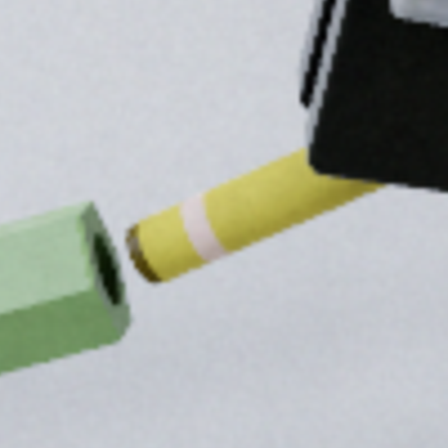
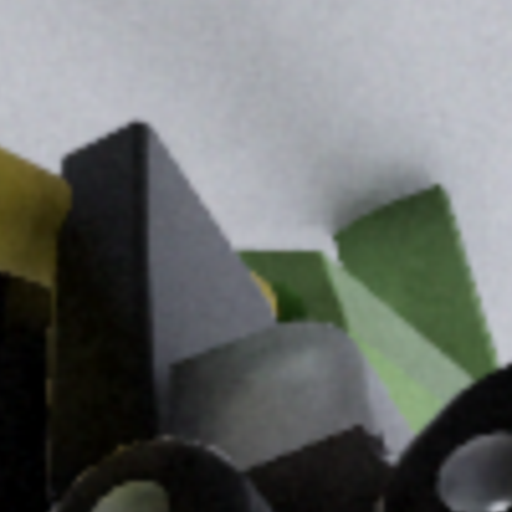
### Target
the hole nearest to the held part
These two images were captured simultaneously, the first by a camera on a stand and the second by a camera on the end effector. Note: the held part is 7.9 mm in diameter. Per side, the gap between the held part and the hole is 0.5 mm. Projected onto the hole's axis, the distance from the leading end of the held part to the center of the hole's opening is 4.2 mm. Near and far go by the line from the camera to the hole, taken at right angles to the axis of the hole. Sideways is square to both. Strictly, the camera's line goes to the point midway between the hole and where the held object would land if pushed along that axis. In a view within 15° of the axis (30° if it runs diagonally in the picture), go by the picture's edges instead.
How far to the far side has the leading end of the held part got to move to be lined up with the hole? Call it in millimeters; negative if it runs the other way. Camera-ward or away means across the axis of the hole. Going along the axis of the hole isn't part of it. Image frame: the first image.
0.0
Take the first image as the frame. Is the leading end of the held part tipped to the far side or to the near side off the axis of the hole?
Far side
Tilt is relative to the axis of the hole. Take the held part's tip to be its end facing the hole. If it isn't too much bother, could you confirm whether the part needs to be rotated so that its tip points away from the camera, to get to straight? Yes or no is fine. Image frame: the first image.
No
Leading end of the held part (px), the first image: (140, 256)
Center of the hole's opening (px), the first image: (107, 269)
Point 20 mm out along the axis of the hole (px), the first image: (272, 224)
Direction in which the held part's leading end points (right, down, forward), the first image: [-0.90, 0.38, 0.23]
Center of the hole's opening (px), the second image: (262, 325)
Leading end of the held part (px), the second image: (241, 315)
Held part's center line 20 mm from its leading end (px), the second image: (162, 281)
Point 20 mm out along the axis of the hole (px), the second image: (163, 253)
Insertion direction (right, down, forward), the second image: [0.55, 0.32, 0.77]
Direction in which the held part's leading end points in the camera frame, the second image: [0.46, 0.15, 0.87]
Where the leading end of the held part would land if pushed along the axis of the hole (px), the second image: (261, 328)
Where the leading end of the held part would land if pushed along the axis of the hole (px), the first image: (106, 266)
